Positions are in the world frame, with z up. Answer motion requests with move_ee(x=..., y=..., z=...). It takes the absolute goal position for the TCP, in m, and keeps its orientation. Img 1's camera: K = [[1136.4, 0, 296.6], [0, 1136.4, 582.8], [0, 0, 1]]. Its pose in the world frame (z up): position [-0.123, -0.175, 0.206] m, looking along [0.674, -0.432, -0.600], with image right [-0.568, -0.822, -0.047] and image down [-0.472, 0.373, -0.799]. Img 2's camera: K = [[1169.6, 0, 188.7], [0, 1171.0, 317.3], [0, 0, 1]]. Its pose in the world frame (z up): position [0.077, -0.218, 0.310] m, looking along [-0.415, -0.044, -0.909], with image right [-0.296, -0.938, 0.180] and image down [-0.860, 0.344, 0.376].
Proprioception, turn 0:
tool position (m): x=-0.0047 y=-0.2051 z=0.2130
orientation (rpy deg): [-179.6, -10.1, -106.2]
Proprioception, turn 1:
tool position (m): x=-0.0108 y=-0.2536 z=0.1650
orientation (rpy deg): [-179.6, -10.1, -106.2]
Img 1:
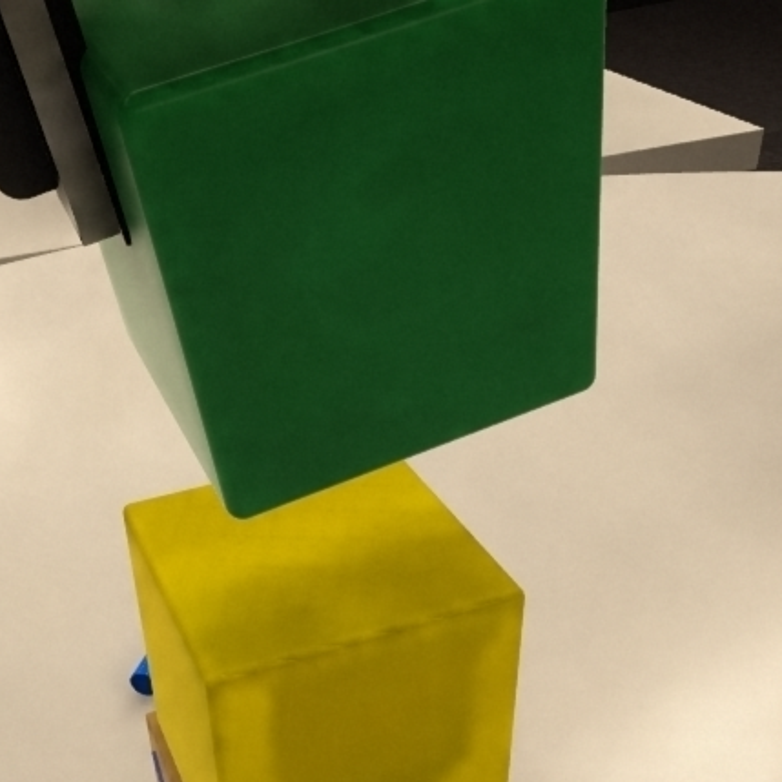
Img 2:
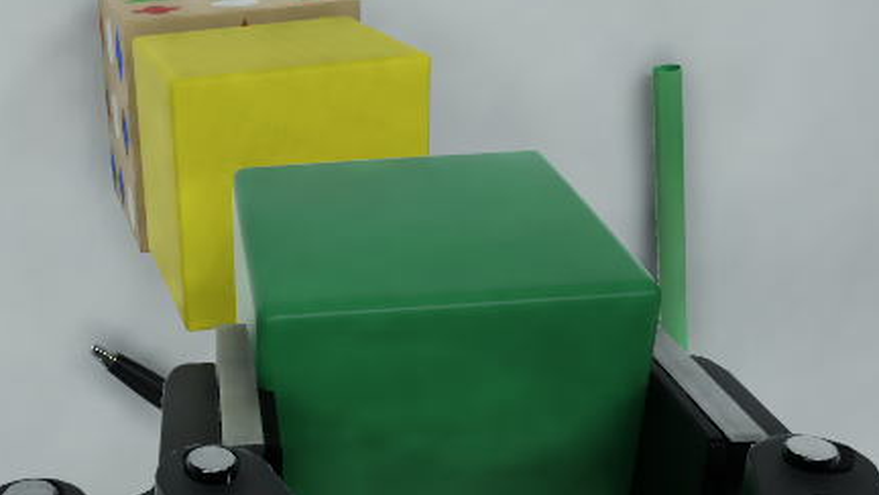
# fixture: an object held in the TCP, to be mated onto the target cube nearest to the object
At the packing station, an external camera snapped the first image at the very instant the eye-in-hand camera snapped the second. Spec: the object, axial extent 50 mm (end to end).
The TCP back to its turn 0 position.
move_ee(x=-0.0047, y=-0.2051, z=0.2130)
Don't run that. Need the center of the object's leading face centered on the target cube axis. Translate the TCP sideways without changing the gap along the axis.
move_ee(x=-0.0029, y=-0.2518, z=0.1650)
